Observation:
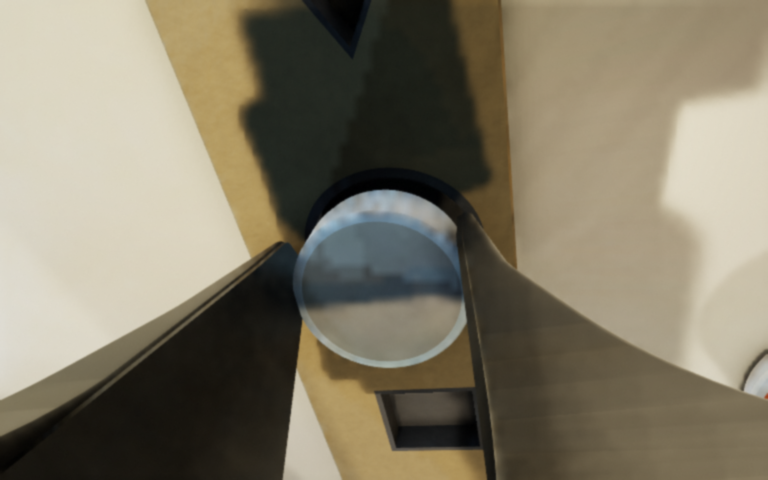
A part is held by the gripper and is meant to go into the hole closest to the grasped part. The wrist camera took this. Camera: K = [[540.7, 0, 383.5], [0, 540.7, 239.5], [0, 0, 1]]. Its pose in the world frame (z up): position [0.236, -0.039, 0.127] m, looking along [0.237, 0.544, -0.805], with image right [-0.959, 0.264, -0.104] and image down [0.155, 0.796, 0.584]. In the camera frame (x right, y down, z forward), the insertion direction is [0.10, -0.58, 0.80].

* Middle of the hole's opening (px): [393, 248]
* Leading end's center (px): [388, 265]
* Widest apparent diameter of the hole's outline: 161 px
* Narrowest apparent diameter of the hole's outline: 129 px
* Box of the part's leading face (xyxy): [310, 190, 468, 331]
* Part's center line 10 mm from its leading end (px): [383, 285]
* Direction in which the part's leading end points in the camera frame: [0.13, -0.42, 0.90]
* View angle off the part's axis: 28°
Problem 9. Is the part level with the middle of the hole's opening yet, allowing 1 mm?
No
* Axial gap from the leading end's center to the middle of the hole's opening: 10.5 mm
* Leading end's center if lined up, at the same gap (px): [390, 273]
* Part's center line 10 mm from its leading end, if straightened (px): [384, 292]
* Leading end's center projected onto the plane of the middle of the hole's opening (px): [392, 239]
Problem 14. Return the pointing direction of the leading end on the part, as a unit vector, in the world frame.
[0.03, 0.19, -0.98]
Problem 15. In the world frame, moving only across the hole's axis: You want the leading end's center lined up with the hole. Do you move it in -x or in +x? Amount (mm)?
+x, 0.3 mm
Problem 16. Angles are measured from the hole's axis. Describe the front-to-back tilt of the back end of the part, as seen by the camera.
Leaning toward the camera
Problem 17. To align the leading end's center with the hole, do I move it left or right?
Right
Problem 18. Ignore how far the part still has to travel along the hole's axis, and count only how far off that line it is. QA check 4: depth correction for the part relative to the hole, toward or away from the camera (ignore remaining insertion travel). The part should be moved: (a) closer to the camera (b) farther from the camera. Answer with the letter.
b
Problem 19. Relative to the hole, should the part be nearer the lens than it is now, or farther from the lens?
Farther
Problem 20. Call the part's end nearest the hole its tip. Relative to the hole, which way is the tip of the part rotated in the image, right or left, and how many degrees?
Right, 3 degrees
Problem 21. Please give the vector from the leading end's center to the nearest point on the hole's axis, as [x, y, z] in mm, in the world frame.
[0.3, 2.7, 0.0]
